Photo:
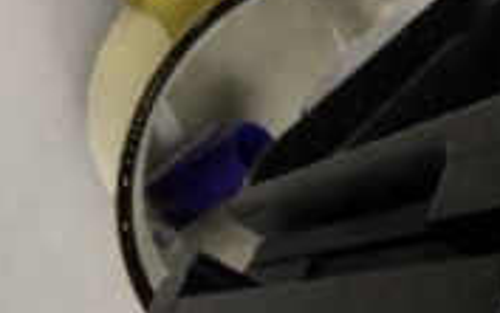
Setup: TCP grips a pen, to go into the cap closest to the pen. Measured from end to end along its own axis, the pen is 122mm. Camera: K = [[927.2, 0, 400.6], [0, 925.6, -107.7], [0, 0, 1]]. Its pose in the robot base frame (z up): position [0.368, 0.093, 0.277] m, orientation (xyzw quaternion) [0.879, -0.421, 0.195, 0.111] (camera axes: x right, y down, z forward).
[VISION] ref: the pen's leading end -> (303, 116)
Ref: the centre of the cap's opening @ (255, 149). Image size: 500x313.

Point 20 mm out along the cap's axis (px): (302, 117)
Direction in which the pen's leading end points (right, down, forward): [-0.53, 0.48, 0.70]
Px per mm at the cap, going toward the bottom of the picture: 3.8
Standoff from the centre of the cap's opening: 22.8 mm
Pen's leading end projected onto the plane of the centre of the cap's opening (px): (248, 154)
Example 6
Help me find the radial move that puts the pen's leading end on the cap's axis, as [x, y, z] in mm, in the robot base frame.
[1.7, -1.5, -1.5]
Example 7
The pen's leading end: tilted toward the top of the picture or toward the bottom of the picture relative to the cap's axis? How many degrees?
Unclear from this view: somewhere between 10.0° up and 24.0° down. A closer look or another angle would help.
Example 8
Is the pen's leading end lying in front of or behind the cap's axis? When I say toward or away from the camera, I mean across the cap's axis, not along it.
In front
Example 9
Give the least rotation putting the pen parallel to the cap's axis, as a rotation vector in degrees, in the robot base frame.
[5, 13, -6]
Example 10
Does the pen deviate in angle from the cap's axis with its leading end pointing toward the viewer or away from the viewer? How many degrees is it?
Unclear from this view: somewhere between 3.0° toward and 30.0° away. I'd look again from closer, or from another side.
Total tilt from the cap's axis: 14.9°
